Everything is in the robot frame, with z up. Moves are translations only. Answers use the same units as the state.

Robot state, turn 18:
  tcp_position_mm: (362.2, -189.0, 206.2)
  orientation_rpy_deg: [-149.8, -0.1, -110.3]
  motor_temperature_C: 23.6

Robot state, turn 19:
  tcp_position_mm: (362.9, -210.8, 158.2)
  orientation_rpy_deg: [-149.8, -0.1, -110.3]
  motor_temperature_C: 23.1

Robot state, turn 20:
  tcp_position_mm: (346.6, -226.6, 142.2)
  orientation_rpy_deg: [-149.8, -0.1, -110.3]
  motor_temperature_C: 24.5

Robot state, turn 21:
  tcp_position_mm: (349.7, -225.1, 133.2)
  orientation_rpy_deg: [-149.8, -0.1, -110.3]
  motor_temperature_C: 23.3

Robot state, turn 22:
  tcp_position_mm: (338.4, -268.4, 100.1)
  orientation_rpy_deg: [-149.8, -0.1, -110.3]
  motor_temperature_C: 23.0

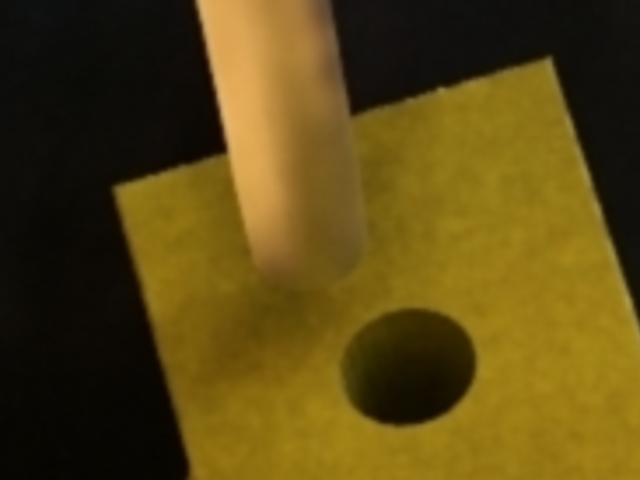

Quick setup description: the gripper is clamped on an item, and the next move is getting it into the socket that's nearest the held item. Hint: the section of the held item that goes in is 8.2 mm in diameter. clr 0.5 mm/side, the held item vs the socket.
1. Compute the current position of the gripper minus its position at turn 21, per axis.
(-11.3, -43.3, -33.1)
